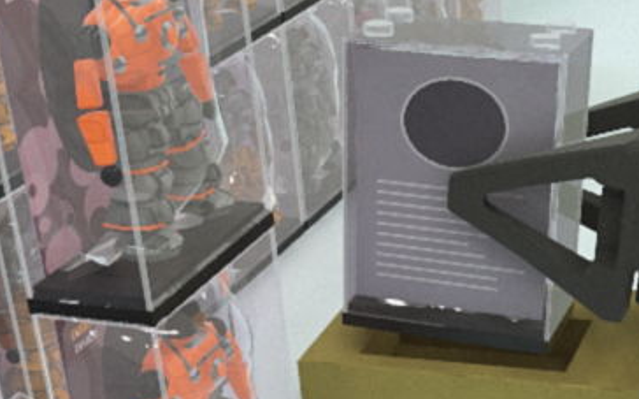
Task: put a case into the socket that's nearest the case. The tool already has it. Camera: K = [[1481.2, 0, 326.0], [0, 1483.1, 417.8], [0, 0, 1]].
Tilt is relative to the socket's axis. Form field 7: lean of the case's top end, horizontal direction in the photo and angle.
Right, 5.0°
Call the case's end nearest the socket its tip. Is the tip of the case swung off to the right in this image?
No.
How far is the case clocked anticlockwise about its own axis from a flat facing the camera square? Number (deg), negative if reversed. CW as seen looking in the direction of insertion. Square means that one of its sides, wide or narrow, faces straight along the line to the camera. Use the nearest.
-15.8
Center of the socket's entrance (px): (476, 336)
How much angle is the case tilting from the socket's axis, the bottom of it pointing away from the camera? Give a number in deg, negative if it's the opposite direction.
-2.0
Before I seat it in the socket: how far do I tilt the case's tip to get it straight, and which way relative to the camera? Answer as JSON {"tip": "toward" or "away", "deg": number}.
{"tip": "away", "deg": 2.0}
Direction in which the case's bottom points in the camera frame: [0.01, 0.89, 0.46]
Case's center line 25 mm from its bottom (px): (461, 260)
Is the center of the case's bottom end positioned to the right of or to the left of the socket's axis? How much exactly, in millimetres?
6.5 mm left
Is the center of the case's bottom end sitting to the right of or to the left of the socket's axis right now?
Left
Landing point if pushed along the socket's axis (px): (459, 333)
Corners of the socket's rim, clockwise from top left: (396, 305), (592, 320), (565, 372), (358, 353)
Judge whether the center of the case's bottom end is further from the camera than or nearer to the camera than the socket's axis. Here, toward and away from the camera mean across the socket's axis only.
Further
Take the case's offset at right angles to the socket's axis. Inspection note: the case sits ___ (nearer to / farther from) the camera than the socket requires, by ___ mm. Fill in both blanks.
Farther from, 4.5 mm
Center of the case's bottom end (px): (459, 317)
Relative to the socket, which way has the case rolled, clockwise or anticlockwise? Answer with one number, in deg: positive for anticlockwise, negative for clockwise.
0.6
